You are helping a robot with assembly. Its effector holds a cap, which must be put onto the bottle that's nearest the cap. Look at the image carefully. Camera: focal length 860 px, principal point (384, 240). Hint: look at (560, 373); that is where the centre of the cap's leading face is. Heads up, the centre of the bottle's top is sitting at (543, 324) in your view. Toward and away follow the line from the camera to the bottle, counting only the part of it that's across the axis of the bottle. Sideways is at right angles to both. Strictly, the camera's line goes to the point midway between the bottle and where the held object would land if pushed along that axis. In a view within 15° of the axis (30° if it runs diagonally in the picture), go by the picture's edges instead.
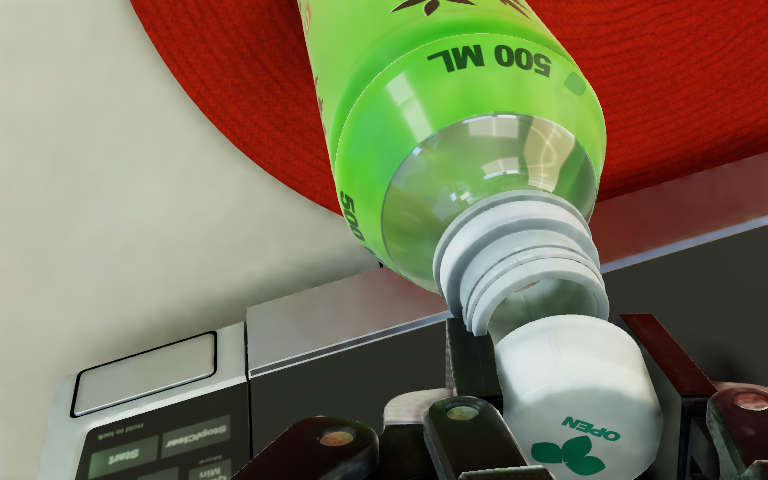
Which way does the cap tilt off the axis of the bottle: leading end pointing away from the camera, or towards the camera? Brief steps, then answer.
Leading end at (560, 373)
10 mm back along its center line: (570, 413)
If it were straight, that would be at (578, 414)
The difference has a component of 2.8 px towards the camera
At about 3.68 px/mm, that's 2.8 / 3.68 = 0.8 mm
Its tail end leans asin(0.8 / 10) = 5° that way, so its leading end points away from the camera
Answer: away

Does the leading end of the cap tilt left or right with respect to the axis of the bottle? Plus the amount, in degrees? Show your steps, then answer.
Leading end at (560, 373)
10 mm back along its center line: (570, 413)
If it were straight, that would be at (578, 414)
The difference has a component of 7.3 px left
At about 5.77 px/mm, that's 7.3 / 5.77 = 1.3 mm
Its tail end leans asin(1.3 / 10) = 7° that way, so its leading end points right
Answer: right, 7°

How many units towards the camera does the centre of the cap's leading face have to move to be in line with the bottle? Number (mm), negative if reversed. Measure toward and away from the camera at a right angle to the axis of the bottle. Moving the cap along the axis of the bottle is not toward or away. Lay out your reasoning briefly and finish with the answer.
Leading end at (560, 373), bottle at (543, 324)
Gap along the axis ≈ 5.1 mm
Pushed straight on, it lands at (552, 354)
Its miss has a component of 30.8 px away from the camera
Scale that way ≈ 3.75 px/mm
Offset = 30.8 / 3.75 = 8.2 mm
Answer: +8.2
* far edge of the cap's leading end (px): (582, 425)
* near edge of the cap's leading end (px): (535, 316)
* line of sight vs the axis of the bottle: 46°
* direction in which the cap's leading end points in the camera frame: [0.00, -0.58, 0.82]
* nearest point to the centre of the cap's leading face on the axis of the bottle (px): (551, 343)
